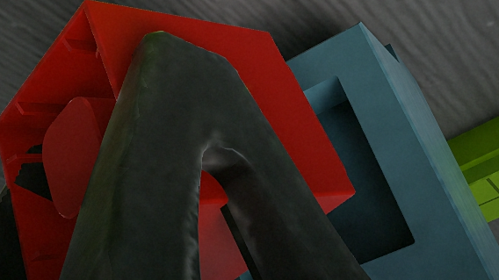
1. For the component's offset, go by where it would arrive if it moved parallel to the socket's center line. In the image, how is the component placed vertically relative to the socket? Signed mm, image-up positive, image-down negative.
+4.4 mm

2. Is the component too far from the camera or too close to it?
Too far from the camera, by 1.0 mm.

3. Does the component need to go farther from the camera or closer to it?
Closer to the camera, by 1.0 mm.

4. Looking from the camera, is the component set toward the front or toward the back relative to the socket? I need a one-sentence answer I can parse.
It is set toward the back.

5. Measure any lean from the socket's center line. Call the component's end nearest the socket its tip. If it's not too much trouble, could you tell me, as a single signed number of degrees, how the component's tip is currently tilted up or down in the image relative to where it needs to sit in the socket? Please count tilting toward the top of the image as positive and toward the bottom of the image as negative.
+12.1°

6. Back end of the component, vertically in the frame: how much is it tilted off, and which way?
12.1°, down

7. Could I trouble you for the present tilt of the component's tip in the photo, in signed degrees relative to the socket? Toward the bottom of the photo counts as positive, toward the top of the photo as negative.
-12.1°

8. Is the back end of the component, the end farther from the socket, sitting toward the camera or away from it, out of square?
Away from it

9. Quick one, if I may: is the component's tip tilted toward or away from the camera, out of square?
Toward

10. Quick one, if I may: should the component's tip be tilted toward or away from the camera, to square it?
Away

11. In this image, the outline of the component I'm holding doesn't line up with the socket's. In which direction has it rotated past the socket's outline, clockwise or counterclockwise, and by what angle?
Counterclockwise, 5.9°.

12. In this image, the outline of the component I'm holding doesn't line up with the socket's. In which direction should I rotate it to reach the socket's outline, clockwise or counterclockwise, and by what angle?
Clockwise, 5.9°.

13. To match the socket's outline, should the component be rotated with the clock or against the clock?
with
